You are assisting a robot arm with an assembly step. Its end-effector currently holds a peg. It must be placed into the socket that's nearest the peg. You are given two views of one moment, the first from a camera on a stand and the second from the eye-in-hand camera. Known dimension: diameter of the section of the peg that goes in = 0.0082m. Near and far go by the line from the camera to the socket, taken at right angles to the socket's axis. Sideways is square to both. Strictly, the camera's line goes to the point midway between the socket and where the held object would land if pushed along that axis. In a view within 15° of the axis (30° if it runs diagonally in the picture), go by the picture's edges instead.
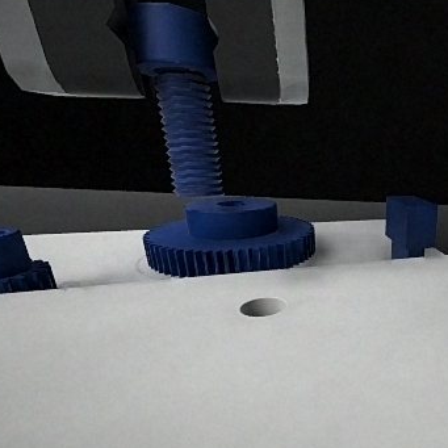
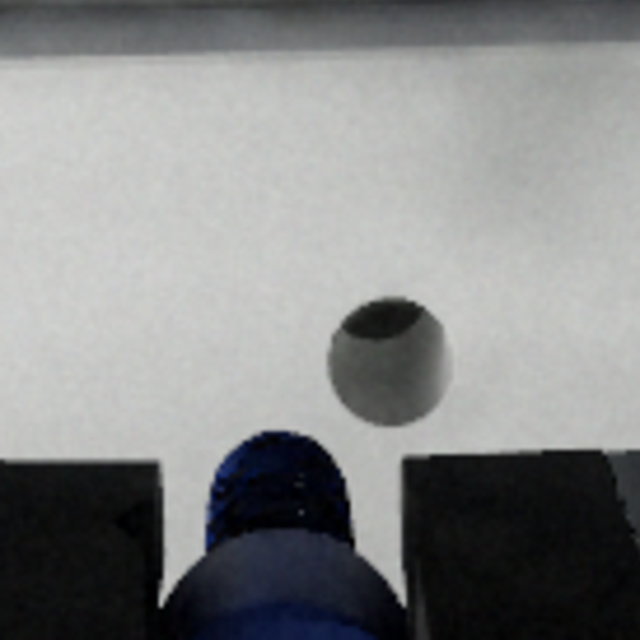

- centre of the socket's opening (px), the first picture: [263, 306]
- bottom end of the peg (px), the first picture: [200, 195]
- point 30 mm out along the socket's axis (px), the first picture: [247, 156]
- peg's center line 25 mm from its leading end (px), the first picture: [176, 42]
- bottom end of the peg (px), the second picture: [278, 502]
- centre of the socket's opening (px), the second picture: [391, 362]
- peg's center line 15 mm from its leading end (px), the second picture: [281, 620]
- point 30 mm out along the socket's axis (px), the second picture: [445, 608]
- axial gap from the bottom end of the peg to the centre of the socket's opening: 22.8 mm
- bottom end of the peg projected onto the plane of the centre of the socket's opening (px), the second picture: [269, 335]
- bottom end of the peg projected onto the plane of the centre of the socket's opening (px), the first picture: [217, 307]
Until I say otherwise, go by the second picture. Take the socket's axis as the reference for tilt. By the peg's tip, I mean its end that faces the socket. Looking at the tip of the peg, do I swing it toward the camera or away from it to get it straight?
Toward
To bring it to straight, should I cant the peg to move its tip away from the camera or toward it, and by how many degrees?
Tip toward the camera, 7°
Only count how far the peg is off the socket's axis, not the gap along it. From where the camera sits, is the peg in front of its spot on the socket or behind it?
in front
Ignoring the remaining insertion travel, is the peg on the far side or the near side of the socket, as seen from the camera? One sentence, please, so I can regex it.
It is on the near side.
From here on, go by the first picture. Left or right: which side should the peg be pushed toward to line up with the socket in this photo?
right
